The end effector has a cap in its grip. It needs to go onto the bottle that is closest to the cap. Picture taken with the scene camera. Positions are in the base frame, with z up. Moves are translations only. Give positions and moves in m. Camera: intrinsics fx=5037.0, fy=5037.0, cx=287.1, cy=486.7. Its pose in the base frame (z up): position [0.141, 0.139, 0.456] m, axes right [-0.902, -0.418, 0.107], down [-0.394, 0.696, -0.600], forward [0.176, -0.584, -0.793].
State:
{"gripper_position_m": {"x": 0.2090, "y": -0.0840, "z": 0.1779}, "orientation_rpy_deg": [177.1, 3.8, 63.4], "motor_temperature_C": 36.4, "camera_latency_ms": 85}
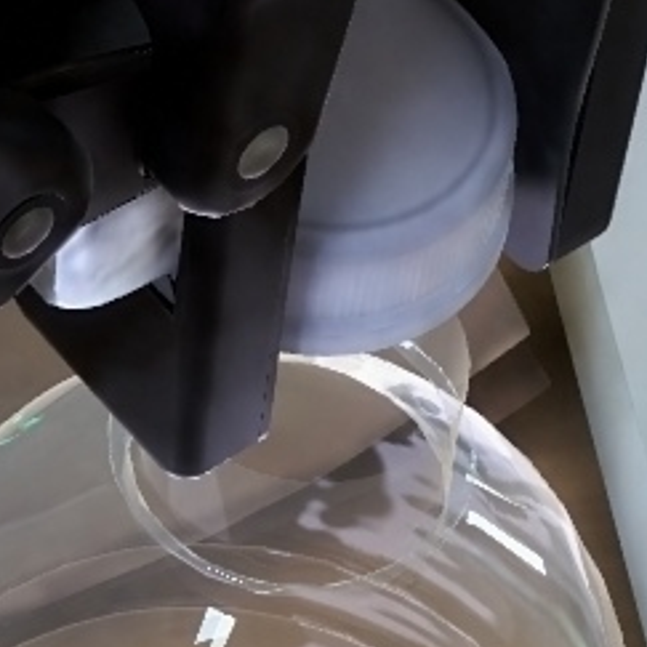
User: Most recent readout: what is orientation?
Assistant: [177.1, 3.8, 63.4]
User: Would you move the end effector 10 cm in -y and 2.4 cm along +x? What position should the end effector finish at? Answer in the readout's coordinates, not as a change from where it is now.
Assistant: {"x": 0.2330, "y": -0.1840, "z": 0.1779}
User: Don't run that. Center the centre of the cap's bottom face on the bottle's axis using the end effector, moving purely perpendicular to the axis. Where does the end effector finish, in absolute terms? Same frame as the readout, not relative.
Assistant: {"x": 0.2064, "y": -0.0818, "z": 0.1779}
